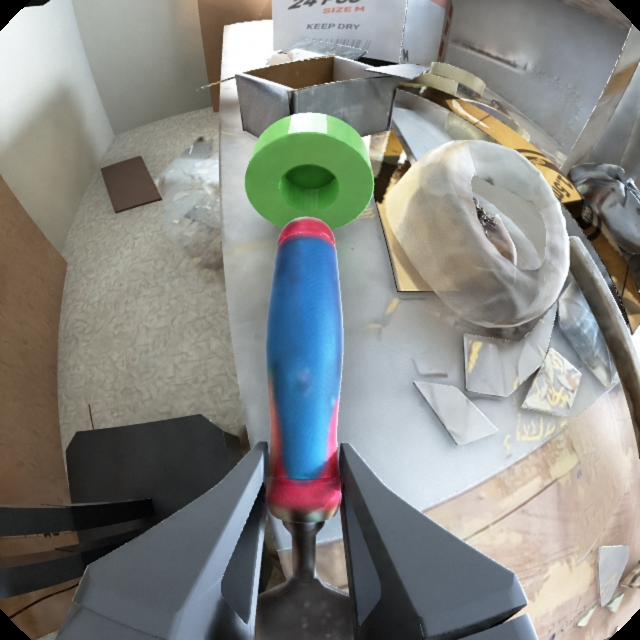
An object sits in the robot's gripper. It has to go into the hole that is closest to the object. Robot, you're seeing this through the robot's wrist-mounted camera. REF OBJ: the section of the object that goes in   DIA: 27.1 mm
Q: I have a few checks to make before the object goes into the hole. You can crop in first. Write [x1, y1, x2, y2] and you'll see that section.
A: [110, 80, 500, 470]
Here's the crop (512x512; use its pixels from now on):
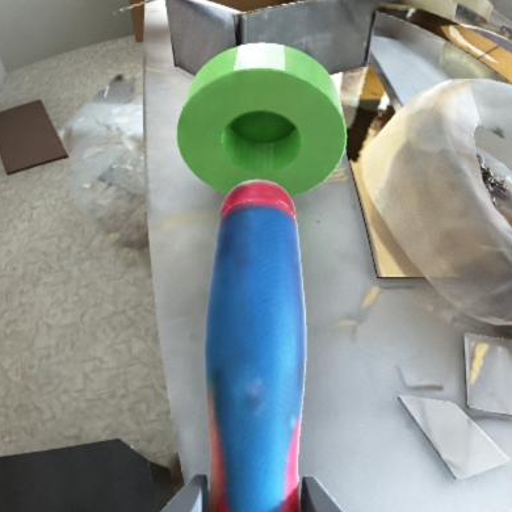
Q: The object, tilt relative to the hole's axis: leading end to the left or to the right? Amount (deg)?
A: 1° left
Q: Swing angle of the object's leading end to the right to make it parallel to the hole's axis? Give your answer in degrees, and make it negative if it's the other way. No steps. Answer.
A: 1
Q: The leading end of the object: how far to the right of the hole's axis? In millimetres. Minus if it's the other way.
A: 0.2
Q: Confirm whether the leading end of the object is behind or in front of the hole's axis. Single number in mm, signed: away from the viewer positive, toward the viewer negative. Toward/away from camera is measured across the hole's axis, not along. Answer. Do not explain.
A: 1.7
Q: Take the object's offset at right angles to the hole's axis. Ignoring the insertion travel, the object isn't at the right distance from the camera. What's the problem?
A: It's too far from the camera.
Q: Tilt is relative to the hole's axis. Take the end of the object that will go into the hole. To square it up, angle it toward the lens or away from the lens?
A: Away from the lens
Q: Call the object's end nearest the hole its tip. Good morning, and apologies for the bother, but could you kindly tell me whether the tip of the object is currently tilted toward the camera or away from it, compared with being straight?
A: Toward
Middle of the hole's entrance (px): [261, 143]
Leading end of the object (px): [258, 197]
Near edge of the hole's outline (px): [263, 110]
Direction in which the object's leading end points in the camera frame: [0.00, -0.92, 0.40]
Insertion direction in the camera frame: [0.01, -0.89, 0.46]
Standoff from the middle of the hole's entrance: 29.9 mm
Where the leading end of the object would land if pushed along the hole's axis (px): [261, 146]
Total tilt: 4°
